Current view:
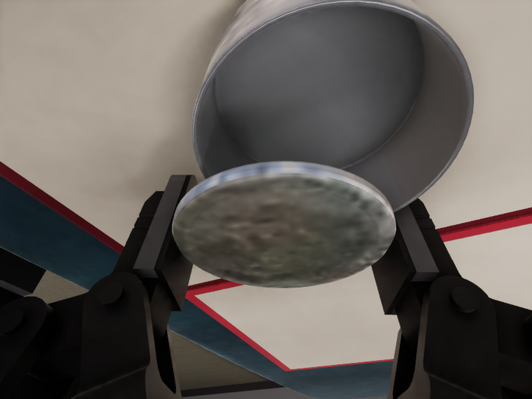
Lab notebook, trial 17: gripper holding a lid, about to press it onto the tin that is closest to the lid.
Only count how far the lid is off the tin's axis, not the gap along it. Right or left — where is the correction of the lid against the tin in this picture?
Right
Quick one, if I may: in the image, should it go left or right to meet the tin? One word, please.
right
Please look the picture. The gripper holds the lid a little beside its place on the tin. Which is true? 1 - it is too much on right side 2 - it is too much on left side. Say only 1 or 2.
2
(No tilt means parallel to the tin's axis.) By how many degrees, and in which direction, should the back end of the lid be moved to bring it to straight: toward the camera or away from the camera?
5°, toward the camera
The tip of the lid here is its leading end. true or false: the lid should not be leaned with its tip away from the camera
false
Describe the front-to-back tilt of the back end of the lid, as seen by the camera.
Leaning away from the camera
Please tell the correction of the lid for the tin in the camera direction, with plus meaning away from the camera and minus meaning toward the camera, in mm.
-25.5 mm
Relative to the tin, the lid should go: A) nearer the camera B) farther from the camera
A
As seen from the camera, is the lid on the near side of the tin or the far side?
far
